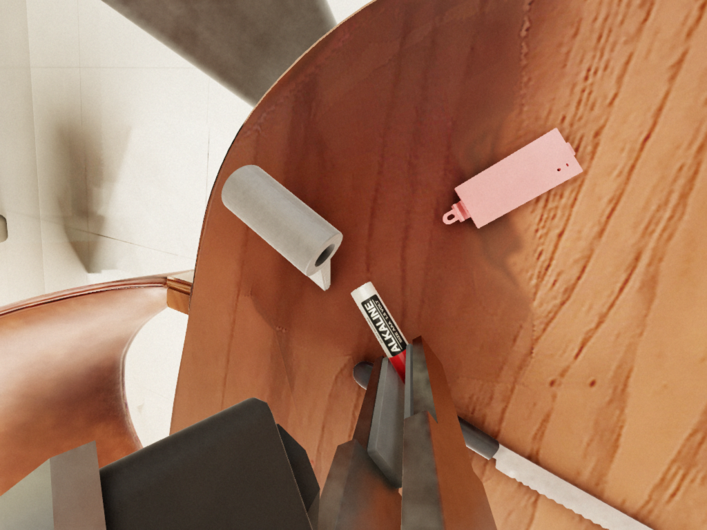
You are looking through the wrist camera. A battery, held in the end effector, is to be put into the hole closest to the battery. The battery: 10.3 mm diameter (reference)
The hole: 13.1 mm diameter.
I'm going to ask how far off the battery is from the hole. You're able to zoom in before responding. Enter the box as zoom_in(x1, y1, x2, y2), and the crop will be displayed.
zoom_in(290, 240, 450, 400)
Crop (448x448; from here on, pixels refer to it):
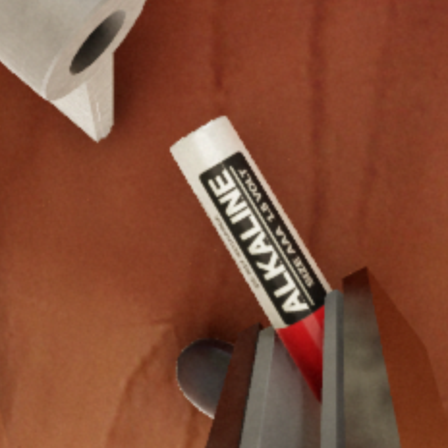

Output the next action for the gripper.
Swing the battery's rear end 19 deg up in the image, pivoting on its leading end. Move the battery 2.9 mm towards the camera. Then push it straight in.

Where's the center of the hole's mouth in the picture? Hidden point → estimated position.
(98, 42)

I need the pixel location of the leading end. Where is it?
(196, 130)

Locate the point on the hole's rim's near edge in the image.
(89, 34)

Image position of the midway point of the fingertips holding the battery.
(328, 343)

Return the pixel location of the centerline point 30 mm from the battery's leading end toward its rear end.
(299, 303)

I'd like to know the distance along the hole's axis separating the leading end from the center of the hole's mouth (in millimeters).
20.5 mm

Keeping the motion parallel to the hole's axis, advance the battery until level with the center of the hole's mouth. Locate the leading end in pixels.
(98, 49)

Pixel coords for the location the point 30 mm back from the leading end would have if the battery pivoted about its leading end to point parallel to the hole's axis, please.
(350, 259)
